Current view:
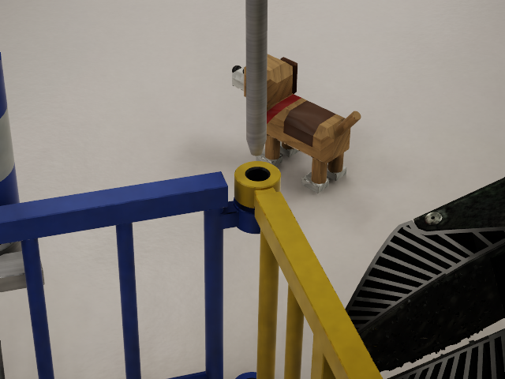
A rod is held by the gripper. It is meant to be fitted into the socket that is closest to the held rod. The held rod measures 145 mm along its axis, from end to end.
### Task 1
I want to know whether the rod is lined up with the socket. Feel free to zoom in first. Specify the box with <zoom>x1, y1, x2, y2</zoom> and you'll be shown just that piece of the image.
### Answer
<zoom>190, 30, 350, 190</zoom>
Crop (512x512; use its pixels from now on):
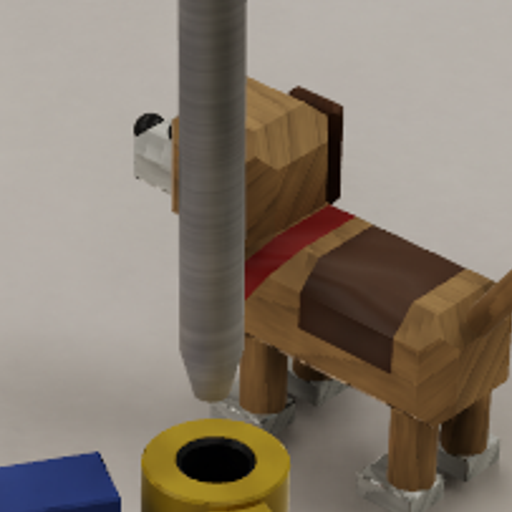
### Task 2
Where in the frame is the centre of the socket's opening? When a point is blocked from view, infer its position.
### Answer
[215, 459]
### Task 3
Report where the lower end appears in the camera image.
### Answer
[211, 392]
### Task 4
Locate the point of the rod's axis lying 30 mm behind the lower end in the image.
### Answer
[212, 110]
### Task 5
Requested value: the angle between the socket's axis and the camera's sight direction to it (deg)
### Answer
55°
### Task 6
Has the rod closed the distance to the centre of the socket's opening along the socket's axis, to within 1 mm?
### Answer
No
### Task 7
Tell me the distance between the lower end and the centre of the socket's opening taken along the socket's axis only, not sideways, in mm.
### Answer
7 mm
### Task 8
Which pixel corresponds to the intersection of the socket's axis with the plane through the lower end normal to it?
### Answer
[217, 402]
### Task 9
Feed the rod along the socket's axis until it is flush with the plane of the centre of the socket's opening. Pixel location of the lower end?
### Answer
[210, 449]
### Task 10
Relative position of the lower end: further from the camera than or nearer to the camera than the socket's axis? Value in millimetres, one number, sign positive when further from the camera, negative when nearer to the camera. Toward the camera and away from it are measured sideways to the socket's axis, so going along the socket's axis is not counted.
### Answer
2
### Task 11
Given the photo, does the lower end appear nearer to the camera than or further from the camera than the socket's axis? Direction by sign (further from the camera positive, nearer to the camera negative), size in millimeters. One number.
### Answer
2
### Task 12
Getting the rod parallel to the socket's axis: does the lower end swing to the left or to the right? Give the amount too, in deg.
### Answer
Left, 1°
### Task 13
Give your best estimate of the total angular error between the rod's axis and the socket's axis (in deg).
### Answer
1°
